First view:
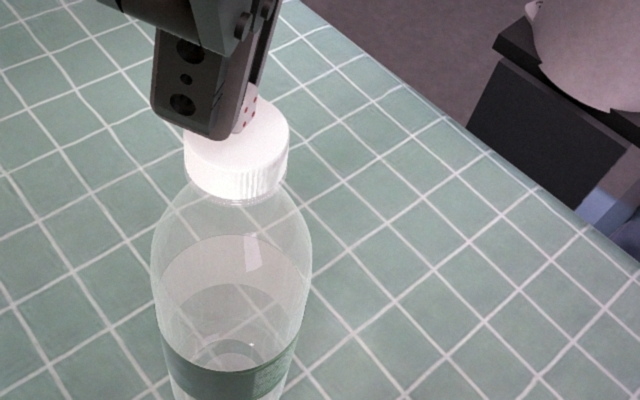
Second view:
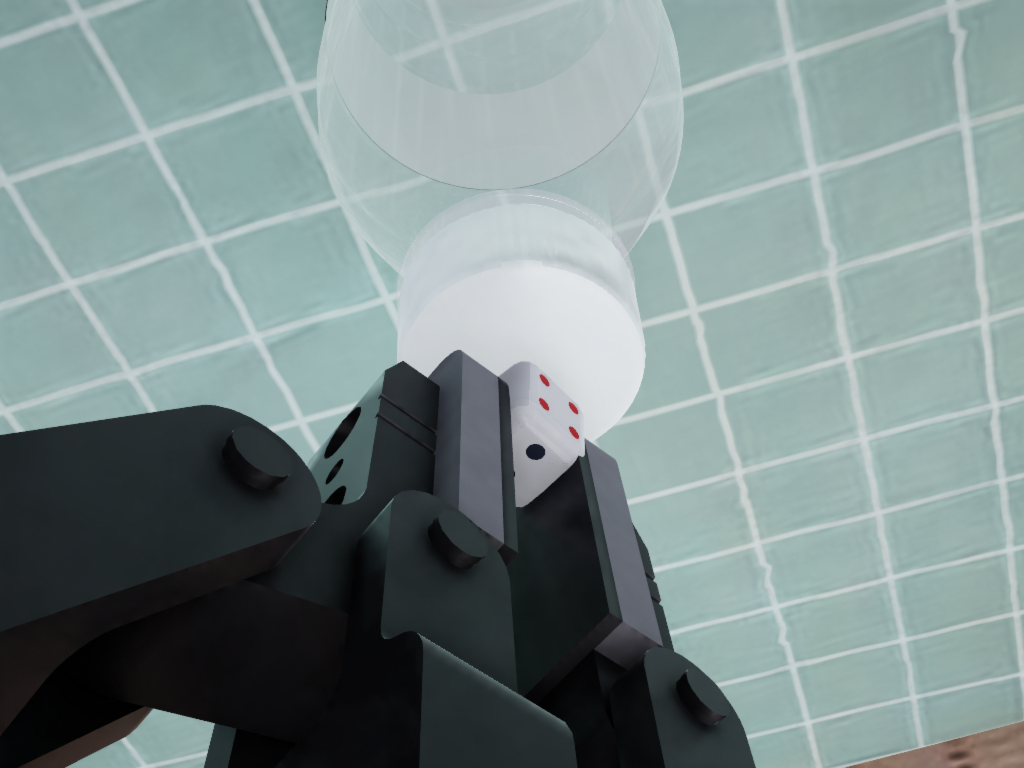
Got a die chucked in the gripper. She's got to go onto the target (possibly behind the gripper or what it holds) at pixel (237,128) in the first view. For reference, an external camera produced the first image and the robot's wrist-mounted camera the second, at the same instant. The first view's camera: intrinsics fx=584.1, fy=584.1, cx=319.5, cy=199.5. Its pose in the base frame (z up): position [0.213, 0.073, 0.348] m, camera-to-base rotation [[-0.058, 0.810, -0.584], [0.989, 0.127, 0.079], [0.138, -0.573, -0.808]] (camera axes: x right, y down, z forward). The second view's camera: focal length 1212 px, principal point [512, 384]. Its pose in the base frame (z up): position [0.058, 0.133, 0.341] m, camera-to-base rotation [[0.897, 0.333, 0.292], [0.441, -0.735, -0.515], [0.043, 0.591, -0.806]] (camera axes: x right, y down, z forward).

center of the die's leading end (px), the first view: [229, 119]
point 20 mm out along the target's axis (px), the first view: [239, 75]
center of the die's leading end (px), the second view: [522, 406]
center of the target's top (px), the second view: [522, 371]
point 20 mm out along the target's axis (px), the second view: [531, 481]
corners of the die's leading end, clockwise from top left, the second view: [456, 403], [526, 349], [589, 410], [519, 461]
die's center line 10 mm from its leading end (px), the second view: [520, 455]
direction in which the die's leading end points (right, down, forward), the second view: [0.03, -0.53, 0.85]
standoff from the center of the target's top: 0.0039 m
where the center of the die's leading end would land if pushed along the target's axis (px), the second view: [521, 387]
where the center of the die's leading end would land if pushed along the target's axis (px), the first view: [229, 129]
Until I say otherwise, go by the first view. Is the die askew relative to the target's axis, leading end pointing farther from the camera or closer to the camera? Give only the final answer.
closer
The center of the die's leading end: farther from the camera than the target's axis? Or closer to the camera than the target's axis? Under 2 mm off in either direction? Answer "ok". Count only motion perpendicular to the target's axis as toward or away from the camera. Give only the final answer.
ok
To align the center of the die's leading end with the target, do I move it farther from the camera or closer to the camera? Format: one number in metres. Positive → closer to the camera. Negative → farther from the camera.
-0.0006
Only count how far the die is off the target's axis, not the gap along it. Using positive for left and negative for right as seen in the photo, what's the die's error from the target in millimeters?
+2.2 mm
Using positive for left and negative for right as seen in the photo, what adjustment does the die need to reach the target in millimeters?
-2.2 mm
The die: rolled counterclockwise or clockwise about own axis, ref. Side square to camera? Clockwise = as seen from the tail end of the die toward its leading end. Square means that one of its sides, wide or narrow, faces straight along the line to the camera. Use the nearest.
clockwise
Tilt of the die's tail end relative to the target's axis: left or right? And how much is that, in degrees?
right, 3°
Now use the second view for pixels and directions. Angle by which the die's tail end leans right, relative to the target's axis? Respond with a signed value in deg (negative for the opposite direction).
-4
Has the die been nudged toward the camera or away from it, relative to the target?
Away from it
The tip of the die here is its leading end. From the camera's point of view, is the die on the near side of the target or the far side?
The far side.
